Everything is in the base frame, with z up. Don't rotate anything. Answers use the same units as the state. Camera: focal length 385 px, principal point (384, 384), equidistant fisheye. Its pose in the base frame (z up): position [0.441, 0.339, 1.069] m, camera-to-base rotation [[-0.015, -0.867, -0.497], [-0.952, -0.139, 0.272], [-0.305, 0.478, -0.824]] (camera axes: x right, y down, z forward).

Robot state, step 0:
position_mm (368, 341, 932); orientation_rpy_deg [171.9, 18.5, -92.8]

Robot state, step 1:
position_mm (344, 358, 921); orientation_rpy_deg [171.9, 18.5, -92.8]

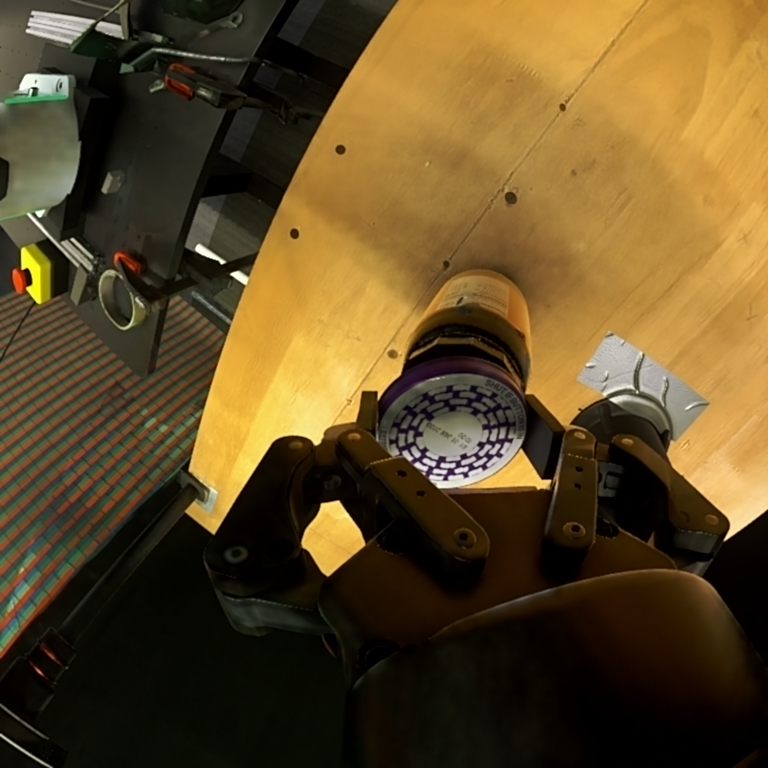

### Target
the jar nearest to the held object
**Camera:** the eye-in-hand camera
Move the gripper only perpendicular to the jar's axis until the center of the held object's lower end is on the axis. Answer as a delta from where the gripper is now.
(0, 0, 0)
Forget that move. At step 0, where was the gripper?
(368, 341, 932)
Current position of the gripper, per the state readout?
(344, 358, 921)
